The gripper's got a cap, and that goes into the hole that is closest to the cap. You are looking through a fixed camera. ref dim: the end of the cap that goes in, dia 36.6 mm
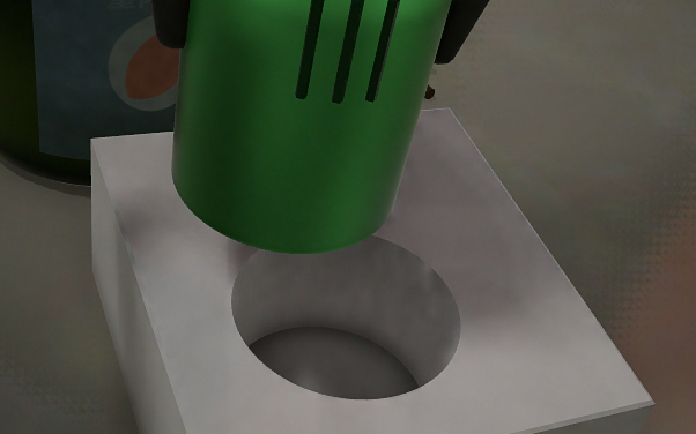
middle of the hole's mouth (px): [348, 307]
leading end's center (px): [285, 177]
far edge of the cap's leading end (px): [301, 113]
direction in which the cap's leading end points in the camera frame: [-0.20, 0.70, 0.69]
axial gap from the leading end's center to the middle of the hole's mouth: 19.4 mm
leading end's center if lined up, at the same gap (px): [368, 224]
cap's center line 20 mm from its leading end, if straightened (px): [301, 75]
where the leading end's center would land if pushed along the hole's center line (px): [271, 262]
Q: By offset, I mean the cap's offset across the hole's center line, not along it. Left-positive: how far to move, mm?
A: -14.5 mm
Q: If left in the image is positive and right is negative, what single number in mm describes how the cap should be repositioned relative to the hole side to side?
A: -14.5 mm
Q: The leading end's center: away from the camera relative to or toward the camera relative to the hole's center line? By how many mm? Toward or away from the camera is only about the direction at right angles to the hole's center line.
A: away, 7.5 mm
